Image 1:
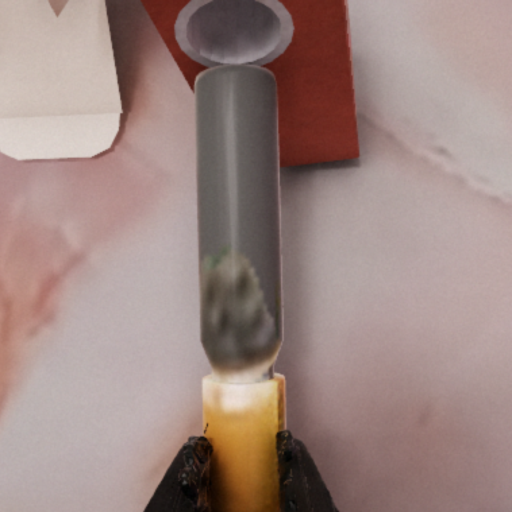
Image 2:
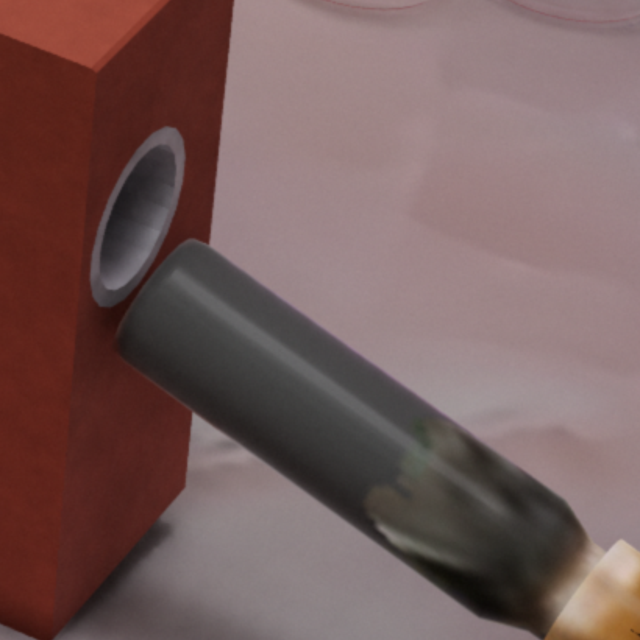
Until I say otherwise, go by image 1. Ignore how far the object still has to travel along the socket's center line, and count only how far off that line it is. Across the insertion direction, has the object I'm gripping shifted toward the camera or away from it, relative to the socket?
It has shifted away from the camera.
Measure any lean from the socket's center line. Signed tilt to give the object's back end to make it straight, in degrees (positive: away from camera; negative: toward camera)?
-16°
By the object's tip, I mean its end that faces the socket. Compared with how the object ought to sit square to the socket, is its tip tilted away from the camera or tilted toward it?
Toward it
